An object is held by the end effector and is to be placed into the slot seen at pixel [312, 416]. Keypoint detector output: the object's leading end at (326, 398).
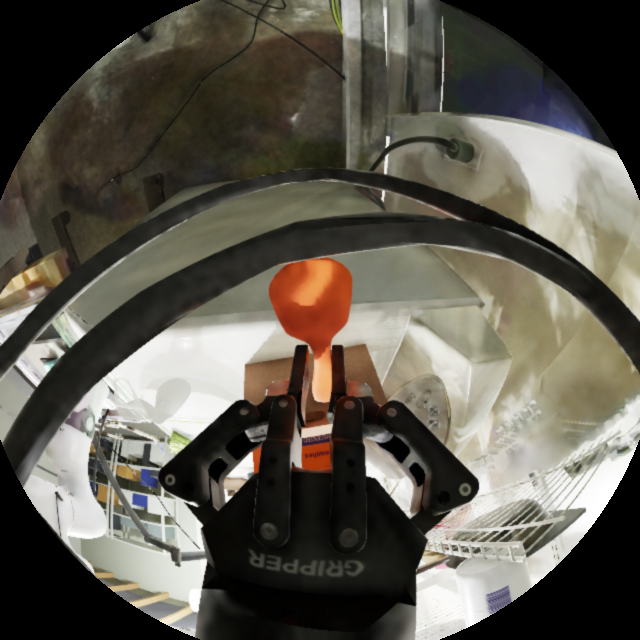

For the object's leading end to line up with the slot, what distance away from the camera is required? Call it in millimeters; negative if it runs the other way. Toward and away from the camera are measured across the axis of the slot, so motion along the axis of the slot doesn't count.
-10.3

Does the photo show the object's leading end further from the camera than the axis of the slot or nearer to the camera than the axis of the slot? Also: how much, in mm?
Further, 10.3 mm

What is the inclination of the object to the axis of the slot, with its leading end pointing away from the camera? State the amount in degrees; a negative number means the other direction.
9

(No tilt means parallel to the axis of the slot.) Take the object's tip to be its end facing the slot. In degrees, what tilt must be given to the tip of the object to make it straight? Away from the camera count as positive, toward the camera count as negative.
-9°

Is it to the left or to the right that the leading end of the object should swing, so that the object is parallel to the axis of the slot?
Left

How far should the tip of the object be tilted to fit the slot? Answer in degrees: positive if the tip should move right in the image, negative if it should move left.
-2°
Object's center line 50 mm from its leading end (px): (323, 380)
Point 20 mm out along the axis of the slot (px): (310, 409)
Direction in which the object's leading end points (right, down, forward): [0.07, 0.59, 0.80]

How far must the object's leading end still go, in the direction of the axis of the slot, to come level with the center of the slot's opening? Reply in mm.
Hard to tell from this far: probably 7 to 32 mm. A closer look would settle it.
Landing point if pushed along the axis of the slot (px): (327, 405)
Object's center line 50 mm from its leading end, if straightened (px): (323, 371)
